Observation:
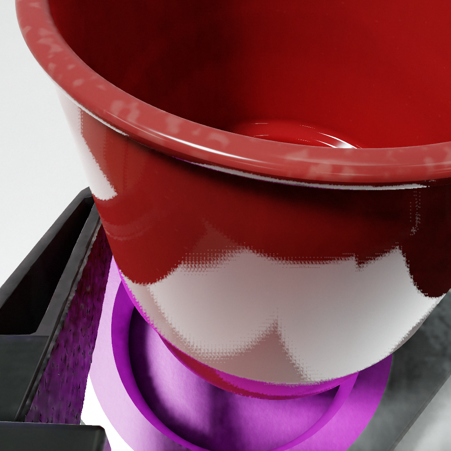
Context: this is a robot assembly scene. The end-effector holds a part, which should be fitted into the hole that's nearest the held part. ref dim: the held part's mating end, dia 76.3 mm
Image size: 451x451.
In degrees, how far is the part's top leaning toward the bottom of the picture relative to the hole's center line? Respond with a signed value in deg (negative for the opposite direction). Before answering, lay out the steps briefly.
Leading end at [267, 277]
50 mm back along its center line: [287, 151]
If it were straight, that would be at [282, 201]
The difference has a component of 54.1 px toward the top of the picture
At about 4.56 px/mm, that's 54.1 / 4.56 = 11.9 mm
Its top leans asin(11.9 / 50) = 14° that way, so its leading end points toward the bottom of the picture
=> -14
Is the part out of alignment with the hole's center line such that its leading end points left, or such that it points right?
Left
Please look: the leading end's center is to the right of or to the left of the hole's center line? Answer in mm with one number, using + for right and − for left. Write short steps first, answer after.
Leading end at [267, 277], hole at [236, 318]
Gap along the axis ≈ 14.9 mm
Pushed straight in, it lands at [265, 291]
Its miss has a component of 29.1 px right
Scale that way ≈ 3.25 px/mm
Offset = 29.1 / 3.25 = 9.0 mm
=> 9.0
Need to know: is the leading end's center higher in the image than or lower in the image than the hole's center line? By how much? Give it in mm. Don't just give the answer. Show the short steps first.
Leading end at [267, 277], hole at [236, 318]
Gap along the axis ≈ 14.9 mm
Pushed straight in, it lands at [265, 291]
Its miss has a component of 26.6 px toward the top of the picture
Scale that way ≈ 3.21 px/mm
Offset = 26.6 / 3.21 = 8.3 mm
=> Higher, 8.3 mm
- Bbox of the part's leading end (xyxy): [146, 186, 391, 400]
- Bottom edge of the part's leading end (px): [276, 402]
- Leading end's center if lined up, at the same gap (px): [236, 306]
